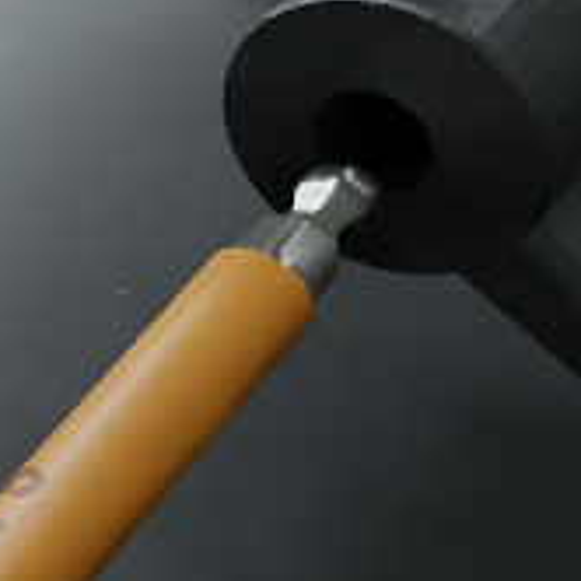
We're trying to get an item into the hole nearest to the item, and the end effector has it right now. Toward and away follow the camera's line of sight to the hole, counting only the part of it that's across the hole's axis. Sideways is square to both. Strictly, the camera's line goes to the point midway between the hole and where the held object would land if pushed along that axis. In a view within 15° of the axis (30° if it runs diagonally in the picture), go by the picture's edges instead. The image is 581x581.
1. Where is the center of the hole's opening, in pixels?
(370,142)
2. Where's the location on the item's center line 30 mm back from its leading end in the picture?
(108,465)
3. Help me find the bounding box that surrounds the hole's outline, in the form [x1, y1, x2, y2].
[311, 89, 433, 193]
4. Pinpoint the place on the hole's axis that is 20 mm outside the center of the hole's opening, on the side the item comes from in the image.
(215,292)
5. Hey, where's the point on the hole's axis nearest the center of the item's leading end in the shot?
(352,159)
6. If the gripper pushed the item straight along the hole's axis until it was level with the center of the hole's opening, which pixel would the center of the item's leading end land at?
(373,166)
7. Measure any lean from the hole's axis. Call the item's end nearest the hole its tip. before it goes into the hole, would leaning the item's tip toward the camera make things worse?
yes
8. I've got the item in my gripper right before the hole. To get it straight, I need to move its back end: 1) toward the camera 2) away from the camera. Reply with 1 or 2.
1
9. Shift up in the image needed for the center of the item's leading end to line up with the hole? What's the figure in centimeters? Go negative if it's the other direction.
0.13
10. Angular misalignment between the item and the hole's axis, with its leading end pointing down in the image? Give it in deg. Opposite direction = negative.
-3
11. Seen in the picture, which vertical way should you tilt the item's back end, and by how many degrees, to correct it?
Up, 3°
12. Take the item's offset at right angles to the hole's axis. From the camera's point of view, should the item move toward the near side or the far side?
Toward the near side.
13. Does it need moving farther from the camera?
No.
